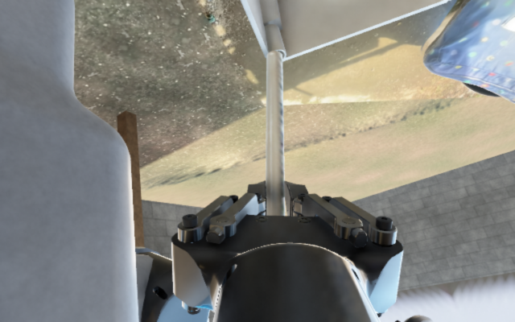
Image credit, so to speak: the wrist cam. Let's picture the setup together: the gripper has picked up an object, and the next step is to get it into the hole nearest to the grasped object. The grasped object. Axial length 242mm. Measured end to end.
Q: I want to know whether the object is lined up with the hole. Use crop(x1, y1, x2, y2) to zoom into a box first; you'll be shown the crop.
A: crop(230, 30, 330, 130)
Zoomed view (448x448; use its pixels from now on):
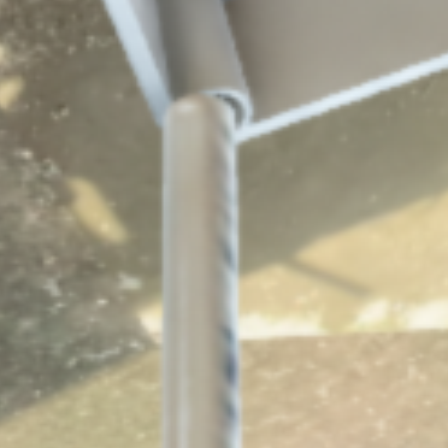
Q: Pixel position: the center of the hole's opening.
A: (208, 121)
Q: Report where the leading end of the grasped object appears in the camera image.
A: (199, 117)
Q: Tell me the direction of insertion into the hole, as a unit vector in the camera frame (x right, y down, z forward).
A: [-0.19, -0.91, 0.36]
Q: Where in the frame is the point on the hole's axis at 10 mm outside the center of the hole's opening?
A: (219, 160)
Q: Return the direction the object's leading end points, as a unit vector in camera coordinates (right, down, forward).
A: [0.02, -0.93, 0.36]
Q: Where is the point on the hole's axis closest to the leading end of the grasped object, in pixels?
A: (212, 134)
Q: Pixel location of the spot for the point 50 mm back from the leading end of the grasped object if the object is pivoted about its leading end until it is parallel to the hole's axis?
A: (256, 329)
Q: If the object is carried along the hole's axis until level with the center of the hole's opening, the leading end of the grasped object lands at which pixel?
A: (195, 104)
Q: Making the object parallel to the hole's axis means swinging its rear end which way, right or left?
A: Right
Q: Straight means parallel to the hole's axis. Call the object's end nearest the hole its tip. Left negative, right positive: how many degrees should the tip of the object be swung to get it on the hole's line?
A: -12°
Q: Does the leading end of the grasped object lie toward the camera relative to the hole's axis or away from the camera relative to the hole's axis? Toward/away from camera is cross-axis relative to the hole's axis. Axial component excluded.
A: Toward
